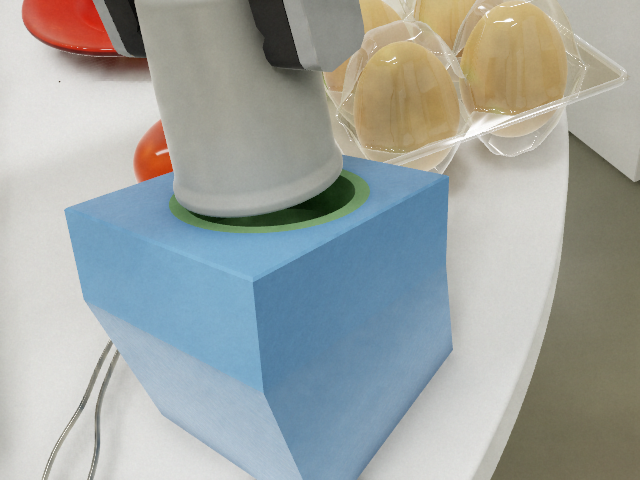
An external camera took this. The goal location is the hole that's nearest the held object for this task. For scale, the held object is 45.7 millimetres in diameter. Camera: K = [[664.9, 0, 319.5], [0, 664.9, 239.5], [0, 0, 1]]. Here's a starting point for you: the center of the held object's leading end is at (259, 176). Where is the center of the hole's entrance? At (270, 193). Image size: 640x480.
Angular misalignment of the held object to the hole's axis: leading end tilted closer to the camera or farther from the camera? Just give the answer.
farther
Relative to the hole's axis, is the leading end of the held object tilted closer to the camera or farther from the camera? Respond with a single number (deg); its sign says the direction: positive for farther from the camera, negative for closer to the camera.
6
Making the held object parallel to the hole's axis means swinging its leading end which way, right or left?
left
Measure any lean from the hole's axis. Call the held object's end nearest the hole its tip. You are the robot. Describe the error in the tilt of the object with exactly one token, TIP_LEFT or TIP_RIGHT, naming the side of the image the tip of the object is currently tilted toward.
TIP_RIGHT
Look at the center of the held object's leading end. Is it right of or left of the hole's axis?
left
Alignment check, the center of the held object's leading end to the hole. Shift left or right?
right
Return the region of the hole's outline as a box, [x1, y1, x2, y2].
[183, 166, 355, 226]
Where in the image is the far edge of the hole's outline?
(267, 167)
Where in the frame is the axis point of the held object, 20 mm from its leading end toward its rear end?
(244, 106)
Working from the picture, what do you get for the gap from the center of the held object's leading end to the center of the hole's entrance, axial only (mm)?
5.1
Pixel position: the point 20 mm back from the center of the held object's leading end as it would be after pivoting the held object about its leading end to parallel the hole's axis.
(252, 102)
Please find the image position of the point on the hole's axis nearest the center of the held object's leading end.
(268, 175)
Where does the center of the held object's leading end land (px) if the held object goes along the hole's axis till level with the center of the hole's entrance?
(260, 194)
